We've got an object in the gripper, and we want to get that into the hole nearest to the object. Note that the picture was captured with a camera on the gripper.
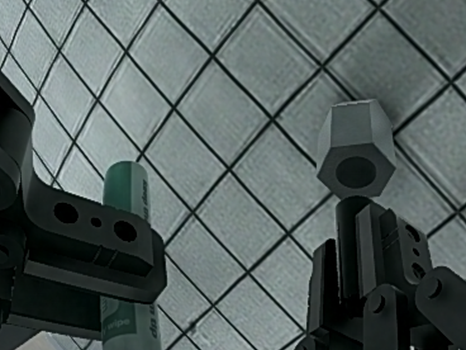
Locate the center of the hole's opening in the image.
(356, 172)
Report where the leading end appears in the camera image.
(356, 211)
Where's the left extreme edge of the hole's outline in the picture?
(335, 173)
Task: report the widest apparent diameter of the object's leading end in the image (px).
44
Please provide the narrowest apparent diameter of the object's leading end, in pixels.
32
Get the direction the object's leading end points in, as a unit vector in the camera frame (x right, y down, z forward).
[-0.04, -0.69, 0.72]
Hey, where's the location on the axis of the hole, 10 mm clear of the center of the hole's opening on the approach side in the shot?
(356, 189)
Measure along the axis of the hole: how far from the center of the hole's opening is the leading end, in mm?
25 mm
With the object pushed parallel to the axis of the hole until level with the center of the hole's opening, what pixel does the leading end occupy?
(354, 168)
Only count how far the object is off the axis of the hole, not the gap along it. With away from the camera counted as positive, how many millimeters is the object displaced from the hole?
-2 mm
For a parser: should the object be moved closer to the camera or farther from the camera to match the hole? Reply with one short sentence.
It should be moved farther from the camera.
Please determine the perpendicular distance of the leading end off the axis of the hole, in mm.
2
